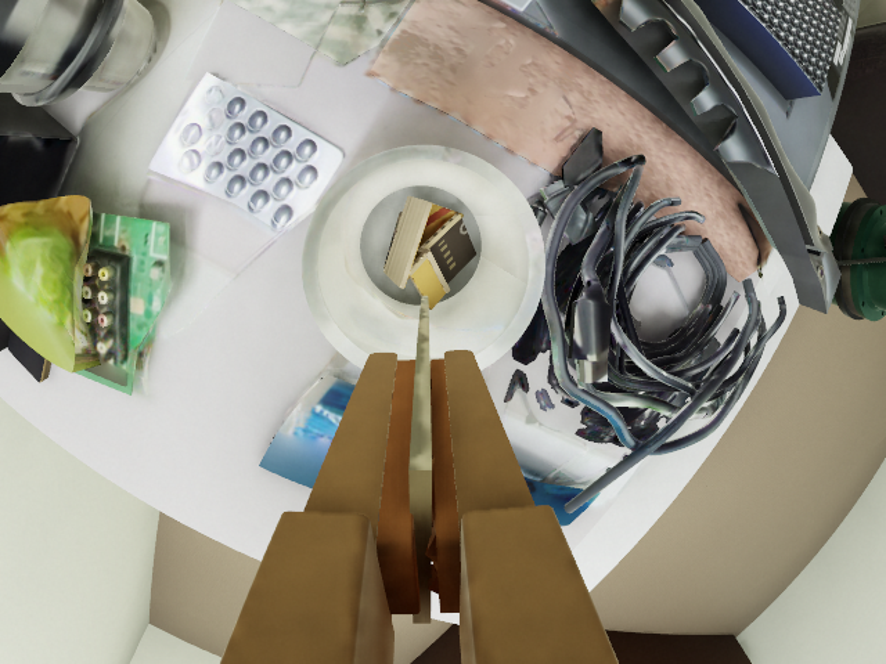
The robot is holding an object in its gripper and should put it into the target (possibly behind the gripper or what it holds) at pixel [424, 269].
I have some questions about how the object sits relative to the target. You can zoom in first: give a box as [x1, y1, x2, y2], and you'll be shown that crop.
[70, 0, 620, 550]
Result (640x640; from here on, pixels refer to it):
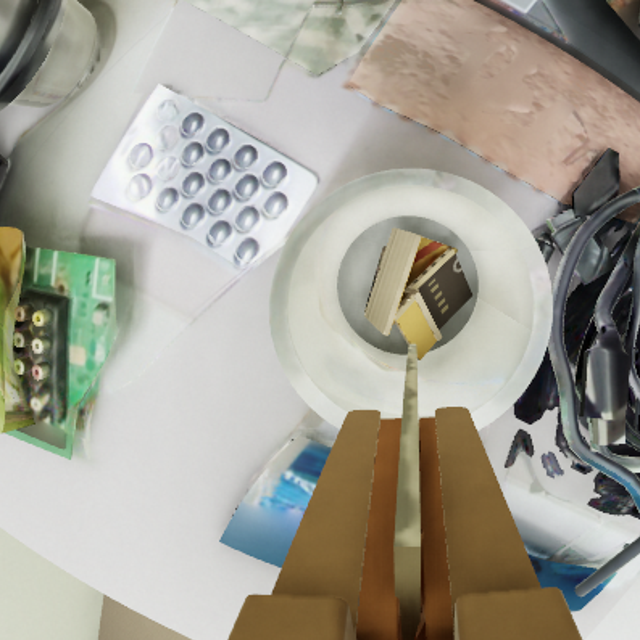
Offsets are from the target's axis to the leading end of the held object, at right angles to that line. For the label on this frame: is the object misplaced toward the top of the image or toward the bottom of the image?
Bottom
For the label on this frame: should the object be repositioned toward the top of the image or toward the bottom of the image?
Top
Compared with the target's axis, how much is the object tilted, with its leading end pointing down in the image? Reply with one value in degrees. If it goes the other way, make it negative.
1
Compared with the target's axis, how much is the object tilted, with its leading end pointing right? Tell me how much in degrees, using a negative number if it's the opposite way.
2
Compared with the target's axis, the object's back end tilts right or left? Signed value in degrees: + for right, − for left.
-2
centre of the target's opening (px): (411, 313)
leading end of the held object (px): (412, 345)
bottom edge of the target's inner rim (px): (413, 443)
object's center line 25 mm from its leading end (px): (412, 366)
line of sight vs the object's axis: 11°
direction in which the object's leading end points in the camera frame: [-0.04, -0.28, 0.96]
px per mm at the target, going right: 3.6
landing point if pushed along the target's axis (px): (412, 343)
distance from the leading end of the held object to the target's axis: 9 mm
